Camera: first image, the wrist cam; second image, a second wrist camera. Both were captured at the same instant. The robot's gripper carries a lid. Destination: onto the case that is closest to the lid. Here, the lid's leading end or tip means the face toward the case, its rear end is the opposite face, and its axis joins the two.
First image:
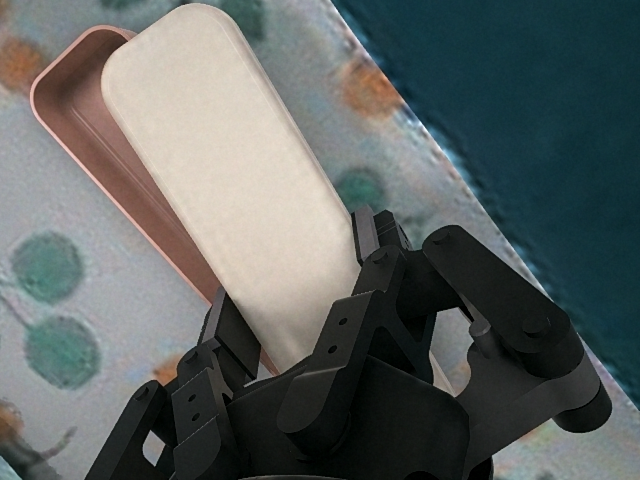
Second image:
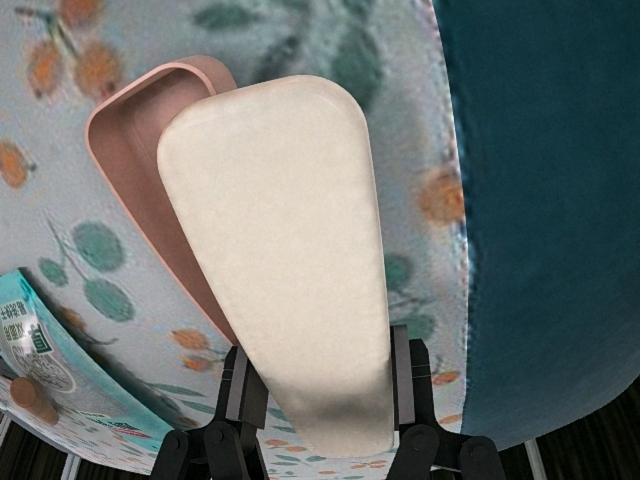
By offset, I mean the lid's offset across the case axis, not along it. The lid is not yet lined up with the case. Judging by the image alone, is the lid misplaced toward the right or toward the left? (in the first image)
Toward the right
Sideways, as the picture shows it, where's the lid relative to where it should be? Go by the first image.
Too far right
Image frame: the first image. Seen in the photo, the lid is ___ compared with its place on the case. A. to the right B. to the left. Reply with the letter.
A
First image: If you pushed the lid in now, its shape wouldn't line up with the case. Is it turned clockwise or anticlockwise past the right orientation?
It's turned clockwise past it.
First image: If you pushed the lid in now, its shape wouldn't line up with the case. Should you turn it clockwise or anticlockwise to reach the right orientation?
Turn it anticlockwise.
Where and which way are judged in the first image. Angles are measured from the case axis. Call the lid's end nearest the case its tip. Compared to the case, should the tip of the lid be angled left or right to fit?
Left.
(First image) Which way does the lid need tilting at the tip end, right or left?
Left
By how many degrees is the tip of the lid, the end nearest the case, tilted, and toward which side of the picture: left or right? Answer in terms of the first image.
5° to the right
